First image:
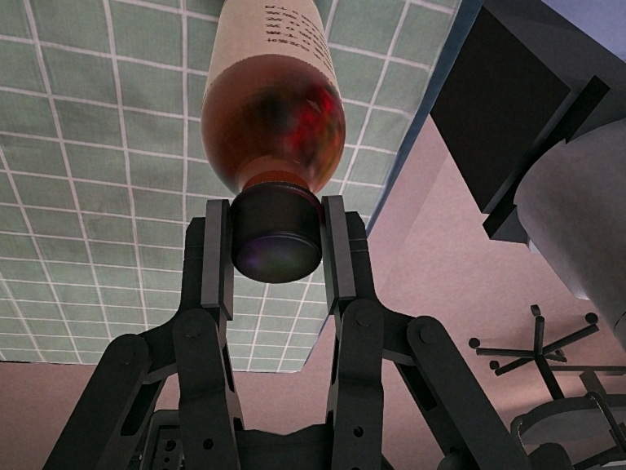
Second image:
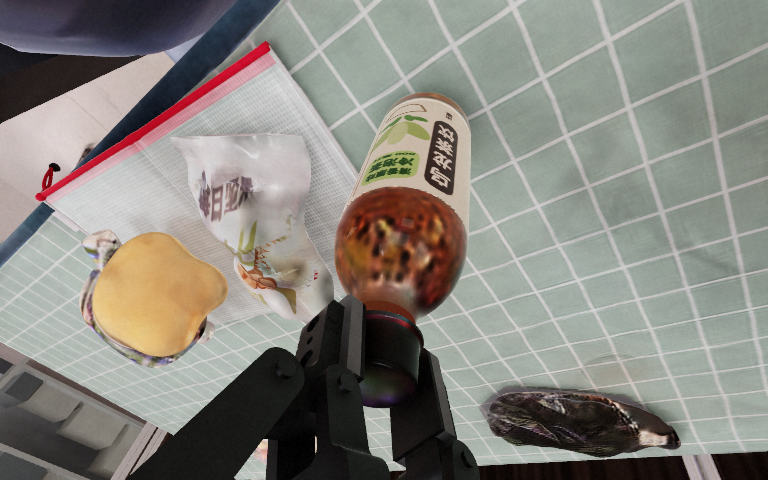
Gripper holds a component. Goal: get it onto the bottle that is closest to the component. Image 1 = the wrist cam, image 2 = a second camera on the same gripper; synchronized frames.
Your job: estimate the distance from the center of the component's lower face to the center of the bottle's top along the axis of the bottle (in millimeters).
8.2 mm

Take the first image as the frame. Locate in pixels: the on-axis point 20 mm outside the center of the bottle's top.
(277, 237)

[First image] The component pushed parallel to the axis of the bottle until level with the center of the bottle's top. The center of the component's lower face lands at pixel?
(276, 199)

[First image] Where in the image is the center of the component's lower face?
(276, 214)

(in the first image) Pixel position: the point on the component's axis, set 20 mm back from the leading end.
(277, 259)

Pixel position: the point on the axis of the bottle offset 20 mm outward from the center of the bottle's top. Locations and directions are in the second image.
(373, 365)

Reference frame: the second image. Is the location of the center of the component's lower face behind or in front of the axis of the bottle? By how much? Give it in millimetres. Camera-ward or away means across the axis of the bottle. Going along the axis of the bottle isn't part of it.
In front, 0.4 mm

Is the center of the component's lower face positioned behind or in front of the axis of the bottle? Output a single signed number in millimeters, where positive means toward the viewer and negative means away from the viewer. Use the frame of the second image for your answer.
0.4

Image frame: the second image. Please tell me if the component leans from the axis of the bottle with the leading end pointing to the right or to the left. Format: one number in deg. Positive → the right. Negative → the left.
-3

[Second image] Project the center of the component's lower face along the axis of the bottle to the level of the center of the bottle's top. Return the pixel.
(384, 321)

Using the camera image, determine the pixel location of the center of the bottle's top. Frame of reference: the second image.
(383, 321)

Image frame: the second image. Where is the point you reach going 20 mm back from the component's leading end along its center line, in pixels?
(373, 385)

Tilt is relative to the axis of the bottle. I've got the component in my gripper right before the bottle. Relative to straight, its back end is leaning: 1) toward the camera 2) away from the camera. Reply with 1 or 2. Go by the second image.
1

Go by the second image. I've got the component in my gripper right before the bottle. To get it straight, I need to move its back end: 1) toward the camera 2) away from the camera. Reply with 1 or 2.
2

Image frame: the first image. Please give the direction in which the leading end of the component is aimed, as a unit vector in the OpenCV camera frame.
[-0.06, -0.78, 0.62]

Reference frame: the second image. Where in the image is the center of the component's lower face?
(380, 338)

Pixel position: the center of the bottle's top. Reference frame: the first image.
(276, 198)

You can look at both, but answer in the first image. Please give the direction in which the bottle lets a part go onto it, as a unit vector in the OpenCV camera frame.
[-0.08, -0.73, 0.68]
